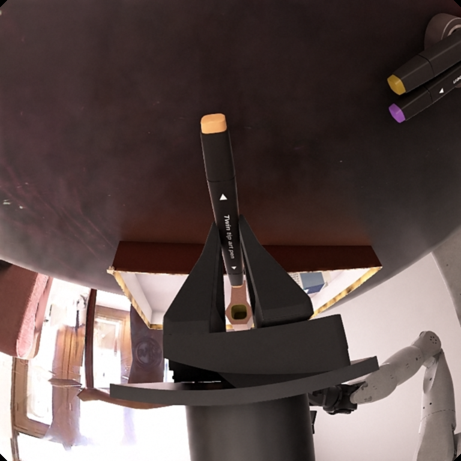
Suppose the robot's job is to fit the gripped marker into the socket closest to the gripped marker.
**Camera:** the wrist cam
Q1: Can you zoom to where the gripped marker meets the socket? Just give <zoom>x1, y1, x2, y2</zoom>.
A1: <zoom>200, 240, 300, 340</zoom>
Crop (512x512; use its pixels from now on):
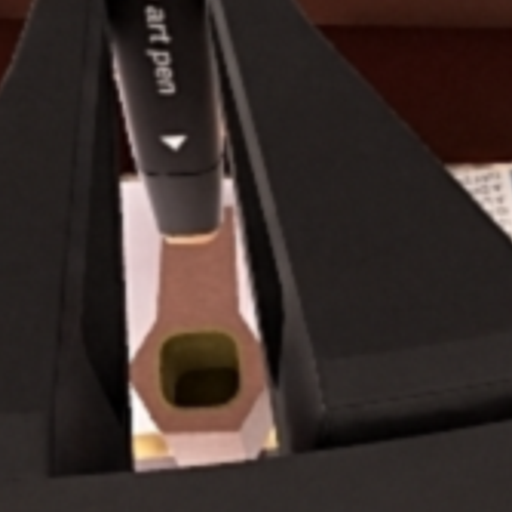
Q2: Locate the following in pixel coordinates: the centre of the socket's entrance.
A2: (199, 369)
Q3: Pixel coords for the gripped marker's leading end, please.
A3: (190, 219)
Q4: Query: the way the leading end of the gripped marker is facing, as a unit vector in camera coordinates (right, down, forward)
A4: [0.09, 0.64, 0.76]
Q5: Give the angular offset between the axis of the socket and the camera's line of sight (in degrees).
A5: 16°
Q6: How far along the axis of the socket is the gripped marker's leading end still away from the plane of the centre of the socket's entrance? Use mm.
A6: Can't tell exactly at this size: roughly 70 to 100 mm. A closer look would help.
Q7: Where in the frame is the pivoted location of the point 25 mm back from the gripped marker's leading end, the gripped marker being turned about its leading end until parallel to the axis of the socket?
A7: (175, 158)
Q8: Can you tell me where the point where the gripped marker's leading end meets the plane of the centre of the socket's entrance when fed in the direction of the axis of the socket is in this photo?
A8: (224, 356)
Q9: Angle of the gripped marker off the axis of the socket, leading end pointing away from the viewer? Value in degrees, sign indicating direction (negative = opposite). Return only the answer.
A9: -3
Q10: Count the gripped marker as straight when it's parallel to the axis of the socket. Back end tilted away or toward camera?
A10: away
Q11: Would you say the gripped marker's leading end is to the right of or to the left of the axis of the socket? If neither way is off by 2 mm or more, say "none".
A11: right
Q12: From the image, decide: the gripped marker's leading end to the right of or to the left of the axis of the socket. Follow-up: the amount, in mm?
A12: right, 7 mm
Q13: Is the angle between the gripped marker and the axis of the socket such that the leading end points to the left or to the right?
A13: left
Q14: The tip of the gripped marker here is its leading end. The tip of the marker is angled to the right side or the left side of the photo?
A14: It is angled to the left side.
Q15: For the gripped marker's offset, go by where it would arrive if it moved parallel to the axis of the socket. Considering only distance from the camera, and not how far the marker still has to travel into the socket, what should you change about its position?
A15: Move it closer to the camera
